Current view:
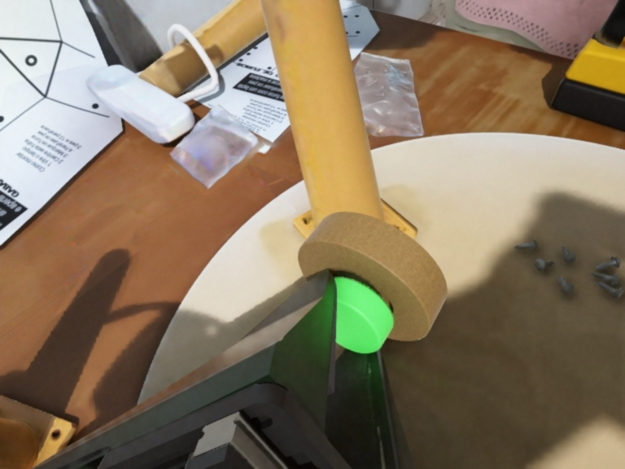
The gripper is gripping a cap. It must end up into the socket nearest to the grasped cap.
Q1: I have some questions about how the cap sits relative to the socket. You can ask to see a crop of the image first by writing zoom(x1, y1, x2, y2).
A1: zoom(300, 200, 450, 350)
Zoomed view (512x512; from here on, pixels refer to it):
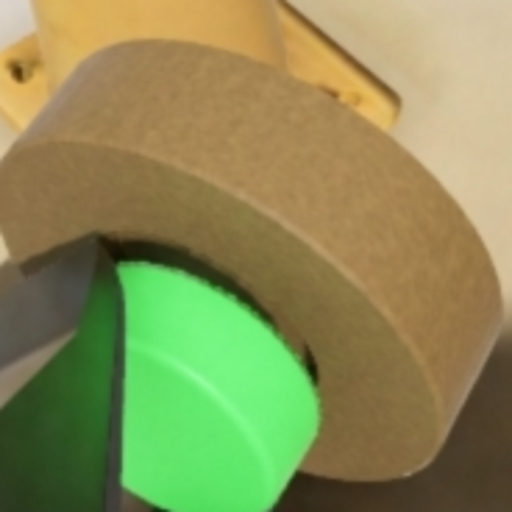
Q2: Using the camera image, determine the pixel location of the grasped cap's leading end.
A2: (196, 362)
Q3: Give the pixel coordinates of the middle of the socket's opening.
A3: (198, 321)
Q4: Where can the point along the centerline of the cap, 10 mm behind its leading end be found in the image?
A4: (155, 422)
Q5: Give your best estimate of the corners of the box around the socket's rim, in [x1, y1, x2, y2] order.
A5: [87, 230, 318, 407]
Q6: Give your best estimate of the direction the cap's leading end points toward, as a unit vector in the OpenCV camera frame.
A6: [0.55, -0.61, 0.58]
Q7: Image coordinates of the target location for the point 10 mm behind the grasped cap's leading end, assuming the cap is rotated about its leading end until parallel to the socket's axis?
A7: (154, 427)
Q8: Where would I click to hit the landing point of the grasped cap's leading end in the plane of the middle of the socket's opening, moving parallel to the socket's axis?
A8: (228, 312)
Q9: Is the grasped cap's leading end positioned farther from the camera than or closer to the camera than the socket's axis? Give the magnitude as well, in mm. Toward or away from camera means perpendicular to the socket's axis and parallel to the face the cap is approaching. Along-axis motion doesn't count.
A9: closer, 7.1 mm
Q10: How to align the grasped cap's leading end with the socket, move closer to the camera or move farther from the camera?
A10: farther
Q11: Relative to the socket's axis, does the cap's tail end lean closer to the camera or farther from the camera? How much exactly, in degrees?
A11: closer, 8 degrees
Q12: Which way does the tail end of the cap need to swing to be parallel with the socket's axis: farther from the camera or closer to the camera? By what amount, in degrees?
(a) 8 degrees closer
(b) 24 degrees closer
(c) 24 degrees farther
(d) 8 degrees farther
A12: d
